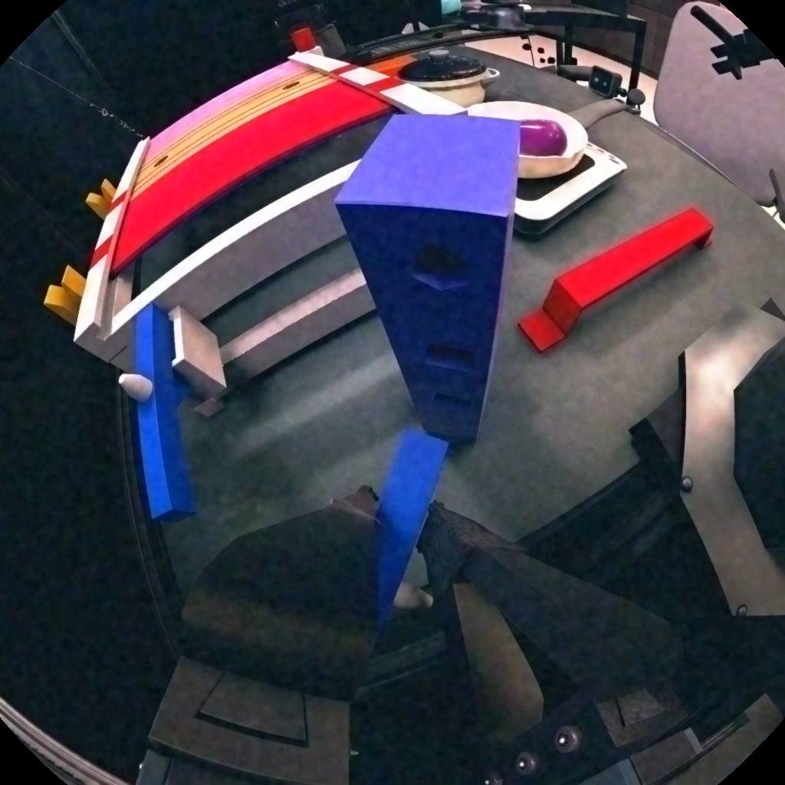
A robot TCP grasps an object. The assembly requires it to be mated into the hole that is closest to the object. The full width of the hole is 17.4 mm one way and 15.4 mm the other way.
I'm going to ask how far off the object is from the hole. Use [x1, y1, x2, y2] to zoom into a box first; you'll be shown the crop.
[250, 260, 590, 600]
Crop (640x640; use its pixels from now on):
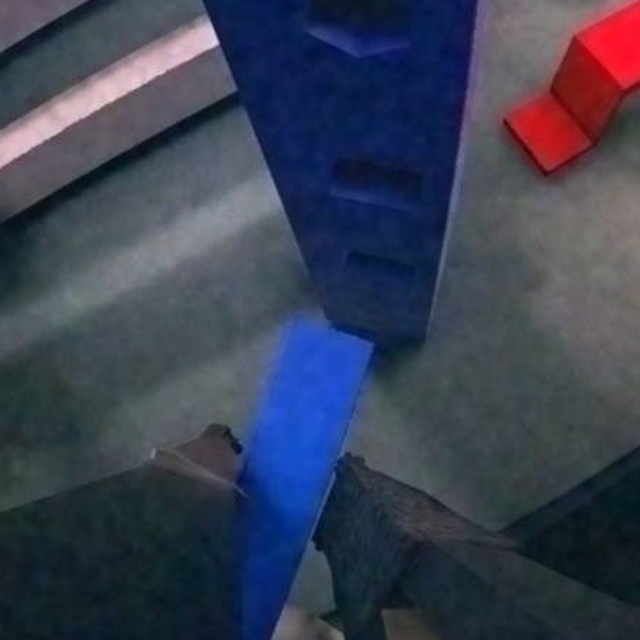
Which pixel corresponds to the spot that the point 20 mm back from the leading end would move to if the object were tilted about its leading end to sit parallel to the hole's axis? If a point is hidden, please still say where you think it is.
(296, 442)
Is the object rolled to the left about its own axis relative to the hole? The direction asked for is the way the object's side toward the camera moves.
no
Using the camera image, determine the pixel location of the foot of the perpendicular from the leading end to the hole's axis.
(333, 318)
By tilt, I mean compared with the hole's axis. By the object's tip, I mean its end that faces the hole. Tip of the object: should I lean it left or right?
Left.
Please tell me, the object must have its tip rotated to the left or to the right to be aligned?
To the left.
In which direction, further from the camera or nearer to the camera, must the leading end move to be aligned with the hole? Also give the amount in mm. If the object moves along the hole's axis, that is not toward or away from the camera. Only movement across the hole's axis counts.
nearer, 10.4 mm
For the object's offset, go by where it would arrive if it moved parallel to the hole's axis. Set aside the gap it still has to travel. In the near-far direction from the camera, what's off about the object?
It's too far from the camera.
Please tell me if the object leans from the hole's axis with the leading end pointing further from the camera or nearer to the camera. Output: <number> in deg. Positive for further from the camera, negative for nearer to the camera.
-6
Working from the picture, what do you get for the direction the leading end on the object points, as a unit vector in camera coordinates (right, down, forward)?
[0.32, -0.93, 0.19]
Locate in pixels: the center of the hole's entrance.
(370, 184)
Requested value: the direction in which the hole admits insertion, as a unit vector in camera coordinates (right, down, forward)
[0.30, -0.91, 0.30]
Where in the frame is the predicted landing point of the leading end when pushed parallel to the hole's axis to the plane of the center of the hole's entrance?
(364, 207)
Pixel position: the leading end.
(329, 331)
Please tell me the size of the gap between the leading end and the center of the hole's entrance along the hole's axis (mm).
24.1 mm
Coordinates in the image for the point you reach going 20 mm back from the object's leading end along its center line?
(292, 441)
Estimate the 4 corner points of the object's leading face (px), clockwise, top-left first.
(286, 320), (296, 316), (375, 343), (358, 344)
